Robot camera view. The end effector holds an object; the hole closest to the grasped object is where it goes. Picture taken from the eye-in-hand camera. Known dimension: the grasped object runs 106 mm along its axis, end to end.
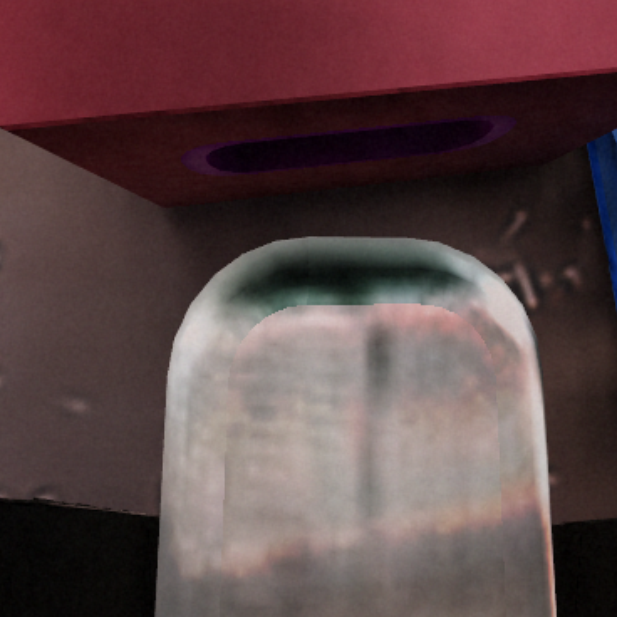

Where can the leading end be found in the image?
(357, 238)
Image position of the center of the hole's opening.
(351, 148)
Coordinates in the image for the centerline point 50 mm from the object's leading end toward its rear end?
(357, 547)
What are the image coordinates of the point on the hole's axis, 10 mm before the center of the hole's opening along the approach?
(357, 193)
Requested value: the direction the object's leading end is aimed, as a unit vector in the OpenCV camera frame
[0.00, -0.99, 0.13]
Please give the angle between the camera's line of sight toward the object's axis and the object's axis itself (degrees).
85.1°
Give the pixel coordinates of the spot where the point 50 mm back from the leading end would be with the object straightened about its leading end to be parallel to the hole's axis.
(398, 544)
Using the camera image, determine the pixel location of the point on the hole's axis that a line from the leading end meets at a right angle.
(364, 243)
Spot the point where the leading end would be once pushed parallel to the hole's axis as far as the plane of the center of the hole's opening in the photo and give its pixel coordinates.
(341, 124)
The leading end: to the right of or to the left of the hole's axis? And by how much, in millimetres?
Left, 1.3 mm
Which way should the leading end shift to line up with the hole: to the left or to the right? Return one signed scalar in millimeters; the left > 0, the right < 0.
-1.3
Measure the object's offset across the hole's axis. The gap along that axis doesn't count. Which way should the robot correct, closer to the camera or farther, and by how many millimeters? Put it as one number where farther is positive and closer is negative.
+16.6 mm
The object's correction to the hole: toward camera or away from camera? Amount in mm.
Away from camera, 16.6 mm.
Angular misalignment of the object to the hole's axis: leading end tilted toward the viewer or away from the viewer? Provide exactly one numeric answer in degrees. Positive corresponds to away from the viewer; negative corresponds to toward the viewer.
0.4
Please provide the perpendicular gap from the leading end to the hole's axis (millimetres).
16.7 mm
